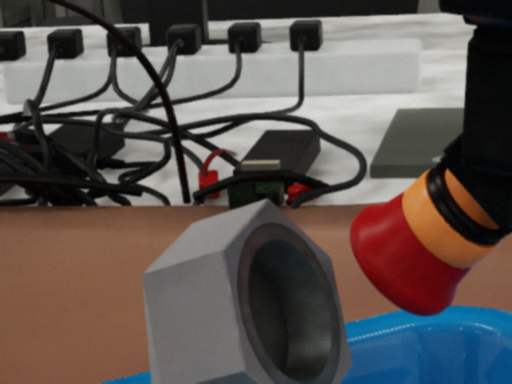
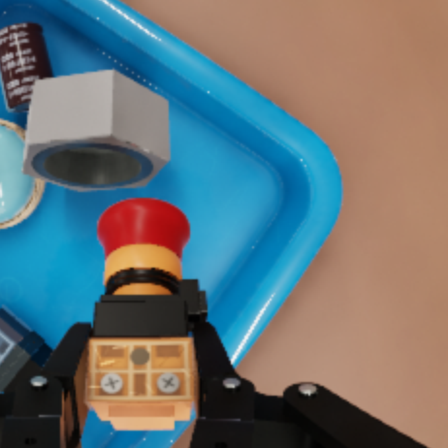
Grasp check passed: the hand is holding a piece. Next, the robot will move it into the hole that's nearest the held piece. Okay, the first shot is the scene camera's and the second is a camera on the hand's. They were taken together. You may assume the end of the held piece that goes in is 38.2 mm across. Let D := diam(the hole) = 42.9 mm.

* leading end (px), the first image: (393, 268)
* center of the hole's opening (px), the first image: (291, 310)
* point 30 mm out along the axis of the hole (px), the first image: (378, 286)
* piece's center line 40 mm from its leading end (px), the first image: (486, 187)
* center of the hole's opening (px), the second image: (92, 168)
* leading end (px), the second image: (143, 223)
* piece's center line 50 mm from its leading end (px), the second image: (142, 334)
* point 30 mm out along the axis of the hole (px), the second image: (90, 235)
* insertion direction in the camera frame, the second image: [-0.03, -0.91, 0.42]
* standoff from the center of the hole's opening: 25.0 mm
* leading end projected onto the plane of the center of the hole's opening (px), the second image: (143, 167)
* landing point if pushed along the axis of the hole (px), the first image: (323, 287)

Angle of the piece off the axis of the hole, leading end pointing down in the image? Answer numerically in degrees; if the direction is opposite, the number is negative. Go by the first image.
22

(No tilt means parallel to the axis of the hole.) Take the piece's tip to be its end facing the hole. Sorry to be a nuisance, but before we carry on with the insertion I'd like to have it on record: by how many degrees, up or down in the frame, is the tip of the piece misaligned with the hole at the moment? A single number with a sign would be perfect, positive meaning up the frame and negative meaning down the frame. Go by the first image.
-22°

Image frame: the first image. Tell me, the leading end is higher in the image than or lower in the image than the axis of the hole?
higher

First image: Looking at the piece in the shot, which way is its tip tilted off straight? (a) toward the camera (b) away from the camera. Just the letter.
b

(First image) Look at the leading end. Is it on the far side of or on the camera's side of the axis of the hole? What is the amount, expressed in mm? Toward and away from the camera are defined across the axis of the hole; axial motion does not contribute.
far side, 21.8 mm

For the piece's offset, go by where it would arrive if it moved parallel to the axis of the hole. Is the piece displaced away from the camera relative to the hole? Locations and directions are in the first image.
Yes
